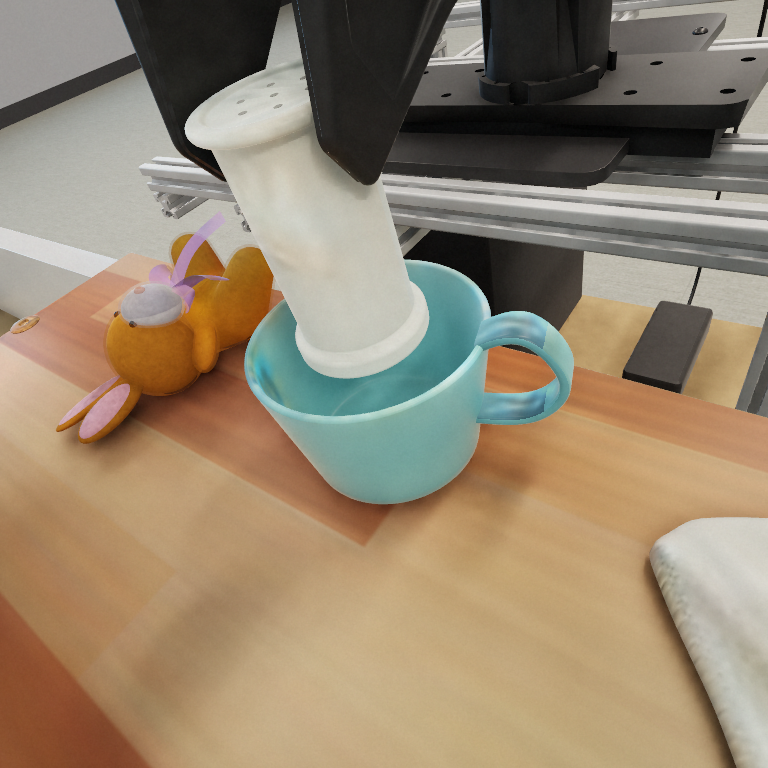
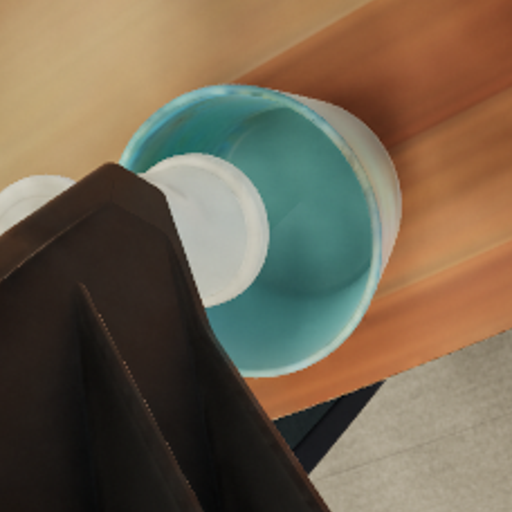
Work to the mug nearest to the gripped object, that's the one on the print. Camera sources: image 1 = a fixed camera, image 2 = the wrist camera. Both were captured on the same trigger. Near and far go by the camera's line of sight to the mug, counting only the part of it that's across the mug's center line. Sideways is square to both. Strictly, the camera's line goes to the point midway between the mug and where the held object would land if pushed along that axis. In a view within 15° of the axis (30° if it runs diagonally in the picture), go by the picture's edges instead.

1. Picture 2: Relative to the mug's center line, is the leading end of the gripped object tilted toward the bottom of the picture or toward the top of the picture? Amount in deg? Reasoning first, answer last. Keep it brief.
Leading end at (200, 228)
10 mm back along its center line: (176, 236)
If it were straight, that would be at (177, 239)
The difference has a component of 3.6 px toward the top of the picture
At about 5.39 px/mm, that's 3.6 / 5.39 = 0.7 mm
Its tail end leans asin(0.7 / 10) = 4° that way, so its leading end points toward the bottom of the picture
Answer: down, 4°

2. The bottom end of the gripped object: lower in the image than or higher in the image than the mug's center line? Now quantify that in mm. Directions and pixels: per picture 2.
higher, 4.1 mm

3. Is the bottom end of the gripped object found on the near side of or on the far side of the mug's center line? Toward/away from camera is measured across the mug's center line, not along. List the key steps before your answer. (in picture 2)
Picture 2: leading end at (200, 228), mug at (235, 235)
Picture 1: leading end at (364, 331), mug at (363, 327)
Let g be the gap along the axis, d the offset away from picture 2's camera, and s the offset downward in picture 2
s ≈ -4.1 mm
In picture 2 it looks 5.4 mm out along the axis: 0.46 g + 0.89 d + 0.02 s = 5.4
In picture 1 it looks -1.0 mm out along the axis: 0.81 g - 0.43 d + 0.4 s = -1.0
Solving: g = 3.2 mm, d = 4.5 mm
Answer: far side
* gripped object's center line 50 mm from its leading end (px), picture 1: (274, 96)
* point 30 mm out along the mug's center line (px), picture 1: (327, 208)
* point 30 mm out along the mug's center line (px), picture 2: (163, 273)
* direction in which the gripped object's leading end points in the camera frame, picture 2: [0.54, -0.13, 0.83]
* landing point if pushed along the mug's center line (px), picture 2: (207, 225)
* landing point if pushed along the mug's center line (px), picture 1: (368, 342)
